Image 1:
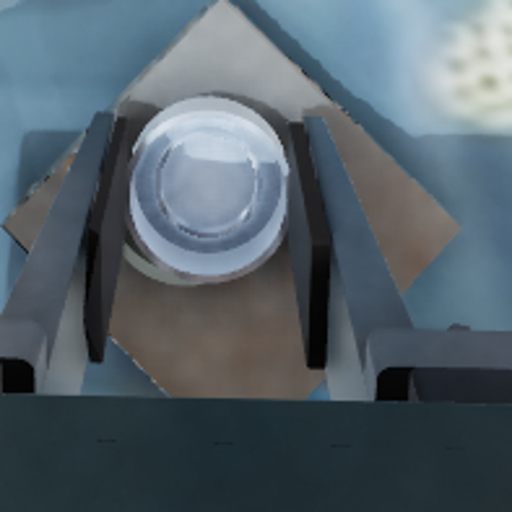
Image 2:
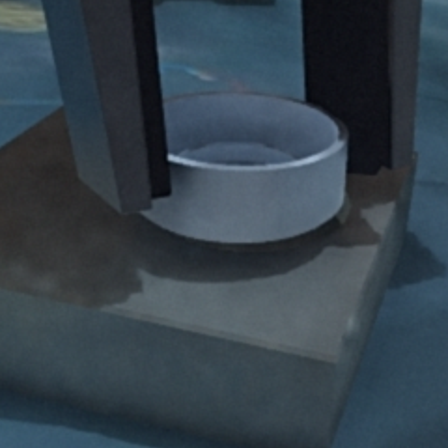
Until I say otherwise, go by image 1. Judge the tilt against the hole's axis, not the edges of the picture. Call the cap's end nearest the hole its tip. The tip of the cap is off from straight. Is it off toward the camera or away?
toward
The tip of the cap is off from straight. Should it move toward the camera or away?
away
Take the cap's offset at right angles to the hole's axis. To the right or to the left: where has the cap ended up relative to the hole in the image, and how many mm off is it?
To the right, 4.6 mm
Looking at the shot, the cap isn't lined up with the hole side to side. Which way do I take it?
Left
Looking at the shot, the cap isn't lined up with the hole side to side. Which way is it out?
Right
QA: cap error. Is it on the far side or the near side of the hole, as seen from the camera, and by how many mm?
Near side, 6.7 mm
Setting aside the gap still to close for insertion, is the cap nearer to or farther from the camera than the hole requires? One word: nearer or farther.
nearer
